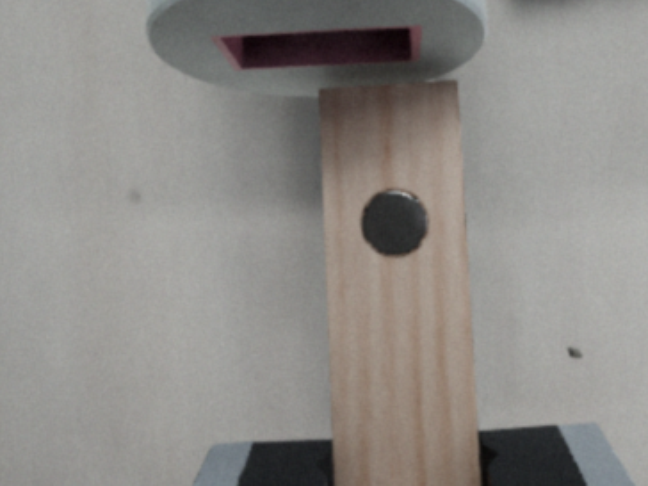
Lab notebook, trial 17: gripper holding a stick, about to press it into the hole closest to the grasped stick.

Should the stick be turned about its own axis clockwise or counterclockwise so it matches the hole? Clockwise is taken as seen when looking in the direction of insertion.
Clockwise

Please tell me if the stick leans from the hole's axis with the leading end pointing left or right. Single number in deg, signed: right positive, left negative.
-1

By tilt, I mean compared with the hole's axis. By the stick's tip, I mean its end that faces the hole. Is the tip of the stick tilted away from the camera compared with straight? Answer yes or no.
no

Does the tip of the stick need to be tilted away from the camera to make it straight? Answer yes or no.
yes

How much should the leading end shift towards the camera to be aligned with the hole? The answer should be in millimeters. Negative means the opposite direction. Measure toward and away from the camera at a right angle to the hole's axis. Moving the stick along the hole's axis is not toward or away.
9.6

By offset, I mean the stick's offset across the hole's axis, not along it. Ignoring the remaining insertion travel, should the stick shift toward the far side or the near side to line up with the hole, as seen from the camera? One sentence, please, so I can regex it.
It should shift toward the near side.
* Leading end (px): (390, 88)
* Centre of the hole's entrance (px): (321, 49)
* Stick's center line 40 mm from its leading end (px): (407, 405)
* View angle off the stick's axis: 80°
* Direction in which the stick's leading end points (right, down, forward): [-0.05, -0.99, 0.10]
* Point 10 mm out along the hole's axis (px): (323, 132)
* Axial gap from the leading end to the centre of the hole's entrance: 2.0 mm
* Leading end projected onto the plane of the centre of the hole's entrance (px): (389, 73)
